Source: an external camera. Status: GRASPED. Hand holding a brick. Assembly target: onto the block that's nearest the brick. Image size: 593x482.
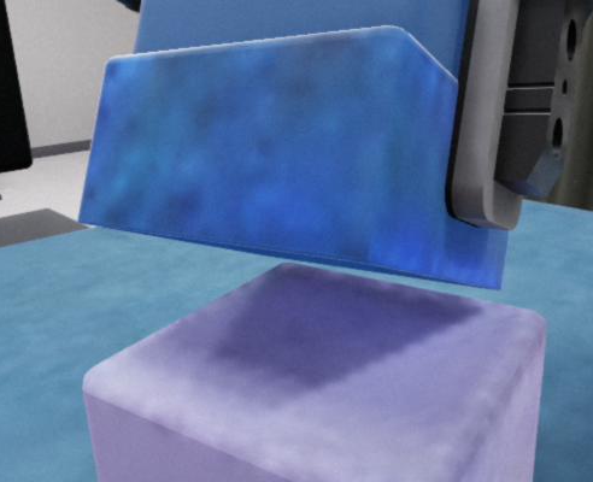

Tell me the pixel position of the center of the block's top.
(327, 336)
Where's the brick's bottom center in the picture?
(300, 259)
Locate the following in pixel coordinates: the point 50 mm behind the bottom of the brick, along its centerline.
(338, 16)
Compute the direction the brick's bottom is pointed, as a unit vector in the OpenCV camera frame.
[-0.16, 0.99, -0.04]
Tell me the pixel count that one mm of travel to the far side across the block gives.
2.3
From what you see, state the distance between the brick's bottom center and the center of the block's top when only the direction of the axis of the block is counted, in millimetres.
15.3 mm
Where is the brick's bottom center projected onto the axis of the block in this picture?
(325, 265)
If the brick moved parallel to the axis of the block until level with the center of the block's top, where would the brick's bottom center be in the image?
(302, 327)
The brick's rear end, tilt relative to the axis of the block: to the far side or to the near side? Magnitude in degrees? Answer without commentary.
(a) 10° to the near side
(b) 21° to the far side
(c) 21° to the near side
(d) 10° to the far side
b
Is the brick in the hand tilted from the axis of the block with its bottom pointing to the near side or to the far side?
near side
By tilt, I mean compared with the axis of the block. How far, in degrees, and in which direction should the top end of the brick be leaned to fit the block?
11° to the left
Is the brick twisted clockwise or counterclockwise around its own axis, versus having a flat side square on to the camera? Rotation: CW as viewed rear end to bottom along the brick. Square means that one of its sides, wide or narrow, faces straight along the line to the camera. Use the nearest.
clockwise
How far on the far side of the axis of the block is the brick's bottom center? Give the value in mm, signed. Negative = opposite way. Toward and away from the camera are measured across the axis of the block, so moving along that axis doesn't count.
+4.3
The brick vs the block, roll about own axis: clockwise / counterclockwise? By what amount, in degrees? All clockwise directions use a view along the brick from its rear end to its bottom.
clockwise, 2°
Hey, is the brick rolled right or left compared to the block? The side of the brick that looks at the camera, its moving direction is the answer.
left
